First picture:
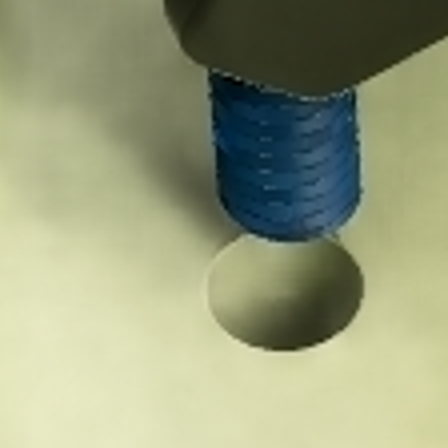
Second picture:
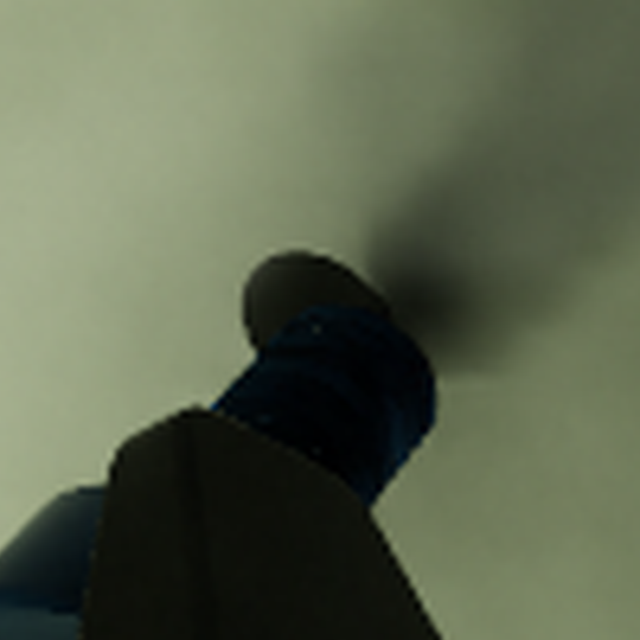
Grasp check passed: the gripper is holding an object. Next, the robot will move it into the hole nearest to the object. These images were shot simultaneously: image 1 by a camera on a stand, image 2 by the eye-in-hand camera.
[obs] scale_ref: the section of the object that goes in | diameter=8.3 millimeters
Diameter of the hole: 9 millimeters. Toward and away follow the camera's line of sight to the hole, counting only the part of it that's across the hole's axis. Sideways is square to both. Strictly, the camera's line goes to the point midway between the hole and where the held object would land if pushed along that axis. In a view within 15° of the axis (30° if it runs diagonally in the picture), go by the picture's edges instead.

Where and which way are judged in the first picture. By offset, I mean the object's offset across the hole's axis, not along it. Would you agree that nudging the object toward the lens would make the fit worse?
No
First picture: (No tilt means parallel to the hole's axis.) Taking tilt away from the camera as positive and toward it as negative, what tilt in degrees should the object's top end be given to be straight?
-4.5°
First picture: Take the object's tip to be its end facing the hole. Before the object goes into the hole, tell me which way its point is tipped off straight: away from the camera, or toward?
Toward
